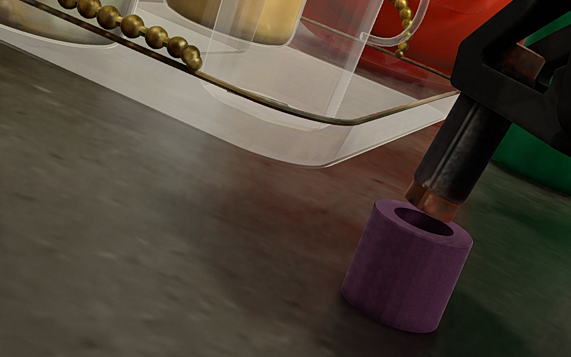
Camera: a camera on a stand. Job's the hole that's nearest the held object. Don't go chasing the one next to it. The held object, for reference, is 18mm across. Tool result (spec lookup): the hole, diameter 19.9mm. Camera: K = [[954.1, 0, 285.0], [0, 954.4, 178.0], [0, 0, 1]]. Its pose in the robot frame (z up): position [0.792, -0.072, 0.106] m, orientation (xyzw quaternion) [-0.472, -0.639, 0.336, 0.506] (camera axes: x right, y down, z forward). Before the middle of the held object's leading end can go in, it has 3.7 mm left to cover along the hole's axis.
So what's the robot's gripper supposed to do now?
Swing the held object's upper end 8° left and 5° to the near side, pivoting on its bottom. Then push it straight in.
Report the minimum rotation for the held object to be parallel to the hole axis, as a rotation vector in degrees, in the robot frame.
[9, 3, 0]
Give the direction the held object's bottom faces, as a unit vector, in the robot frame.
[0.05, -0.15, -0.99]
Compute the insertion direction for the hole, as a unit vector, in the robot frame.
[0.00, 0.00, -1.00]
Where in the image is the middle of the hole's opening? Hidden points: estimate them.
(423, 221)
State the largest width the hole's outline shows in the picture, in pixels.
64
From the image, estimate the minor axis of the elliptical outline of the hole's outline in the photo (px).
16
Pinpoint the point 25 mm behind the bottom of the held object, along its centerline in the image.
(467, 140)
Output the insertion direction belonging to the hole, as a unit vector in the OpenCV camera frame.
[-0.33, 0.91, 0.26]
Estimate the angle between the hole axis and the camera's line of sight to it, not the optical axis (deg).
75
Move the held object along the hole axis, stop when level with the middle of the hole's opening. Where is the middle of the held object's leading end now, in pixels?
(422, 220)
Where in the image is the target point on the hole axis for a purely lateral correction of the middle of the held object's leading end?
(428, 210)
